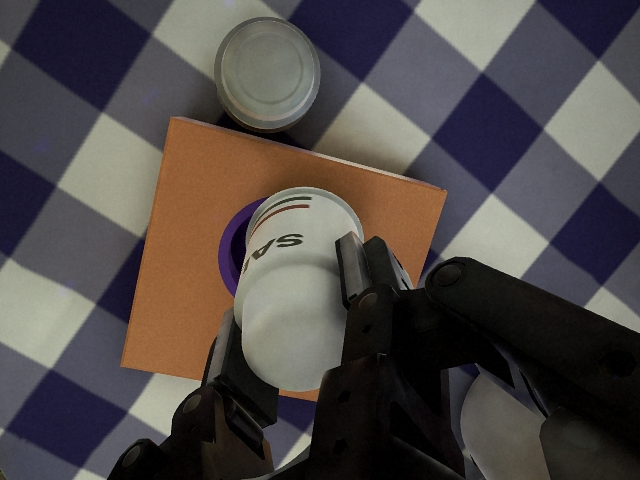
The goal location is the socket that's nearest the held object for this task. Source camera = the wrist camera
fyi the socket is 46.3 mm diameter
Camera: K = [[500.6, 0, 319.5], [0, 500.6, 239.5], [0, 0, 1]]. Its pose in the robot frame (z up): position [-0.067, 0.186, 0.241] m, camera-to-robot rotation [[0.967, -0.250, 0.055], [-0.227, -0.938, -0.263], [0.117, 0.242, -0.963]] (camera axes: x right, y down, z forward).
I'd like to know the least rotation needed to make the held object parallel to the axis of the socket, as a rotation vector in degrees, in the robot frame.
[-7, 9, 0]

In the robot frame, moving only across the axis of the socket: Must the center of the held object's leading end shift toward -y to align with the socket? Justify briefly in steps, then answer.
Move to the right ≈ -7.9 mm, along [0.97, -0.23, 0.00]
Move toward the bottom of the picture ≈ 12.2 mm, along [-0.23, -0.97, 0.00]
y: -7.9 × -0.23 + 12.2 × -0.97 = -10.0 mm
Answer: yes

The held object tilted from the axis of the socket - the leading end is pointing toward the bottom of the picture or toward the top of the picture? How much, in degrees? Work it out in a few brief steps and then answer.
Leading end at (305, 241)
50 mm back along its center line: (300, 309)
If it were straight, that would be at (320, 284)
The difference has a component of 25.8 px toward the bottom of the picture
At about 3.22 px/mm, that's 25.8 / 3.22 = 8.0 mm
Its back end leans asin(8.0 / 50) = 9° that way, so its leading end points toward the top of the picture
Answer: up, 9°

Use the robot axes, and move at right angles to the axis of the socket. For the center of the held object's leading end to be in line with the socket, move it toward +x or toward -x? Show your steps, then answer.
Move to the right ≈ -7.9 mm, along [0.97, -0.23, 0.00]
Move toward the bottom of the picture ≈ 12.2 mm, along [-0.23, -0.97, 0.00]
x: -7.9 × 0.97 + 12.2 × -0.23 = -10.5 mm
Answer: -x

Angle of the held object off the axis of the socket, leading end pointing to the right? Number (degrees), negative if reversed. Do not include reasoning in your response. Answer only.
7

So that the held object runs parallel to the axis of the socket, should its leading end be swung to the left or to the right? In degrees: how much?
left, 7°

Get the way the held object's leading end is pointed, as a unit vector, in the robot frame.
[0.15, 0.13, -0.98]

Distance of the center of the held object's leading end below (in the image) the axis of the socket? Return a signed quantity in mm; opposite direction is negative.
-12.2

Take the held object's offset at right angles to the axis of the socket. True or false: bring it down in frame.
True

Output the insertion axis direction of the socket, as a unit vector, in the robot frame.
[0.00, 0.00, -1.00]
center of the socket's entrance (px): (282, 258)
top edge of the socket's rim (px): (281, 204)
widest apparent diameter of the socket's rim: 108 px
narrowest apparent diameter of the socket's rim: 103 px
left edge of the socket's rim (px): (228, 259)
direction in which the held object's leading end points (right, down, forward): [0.00, -0.40, 0.92]
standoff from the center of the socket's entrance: 20.7 mm
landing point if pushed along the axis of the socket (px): (300, 229)
